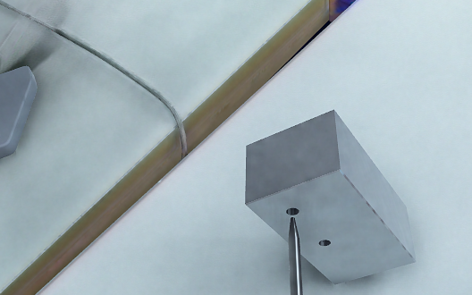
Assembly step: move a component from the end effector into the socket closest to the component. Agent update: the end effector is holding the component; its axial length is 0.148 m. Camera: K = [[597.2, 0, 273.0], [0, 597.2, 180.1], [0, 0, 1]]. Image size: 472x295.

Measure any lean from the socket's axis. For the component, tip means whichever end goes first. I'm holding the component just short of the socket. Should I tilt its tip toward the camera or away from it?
Toward the camera.

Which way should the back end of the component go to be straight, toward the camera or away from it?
Away from the camera, by 5.0°.
